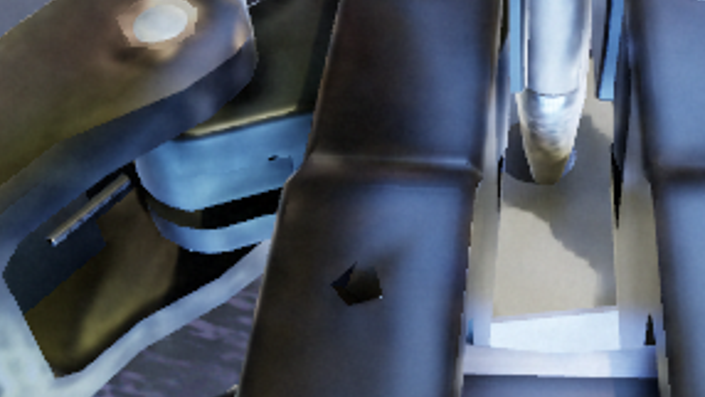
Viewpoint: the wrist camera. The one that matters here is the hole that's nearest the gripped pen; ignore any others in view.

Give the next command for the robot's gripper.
Swing the gripped pen's back end 4.5 degrees right, pivoting on its leading end. Move the gripped pen 2.1 mm left and 4.0 mm away from the camera. Then guide it straight in.
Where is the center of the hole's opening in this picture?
[535, 151]
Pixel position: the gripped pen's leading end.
[547, 174]
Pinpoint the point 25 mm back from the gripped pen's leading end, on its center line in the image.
[552, 50]
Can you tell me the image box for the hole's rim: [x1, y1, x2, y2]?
[494, 120, 575, 183]
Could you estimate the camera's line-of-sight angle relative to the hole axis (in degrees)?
38.7 degrees
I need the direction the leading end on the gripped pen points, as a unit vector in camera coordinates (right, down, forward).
[-0.07, 0.68, 0.73]
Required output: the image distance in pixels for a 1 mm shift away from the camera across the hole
5.6
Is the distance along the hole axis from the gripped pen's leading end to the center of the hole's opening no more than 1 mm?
Yes
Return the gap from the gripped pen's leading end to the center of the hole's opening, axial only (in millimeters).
0.5 mm
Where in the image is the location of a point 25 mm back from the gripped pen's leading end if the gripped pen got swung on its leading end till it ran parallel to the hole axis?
[568, 50]
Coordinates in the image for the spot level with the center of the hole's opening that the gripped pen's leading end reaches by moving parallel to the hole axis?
[546, 176]
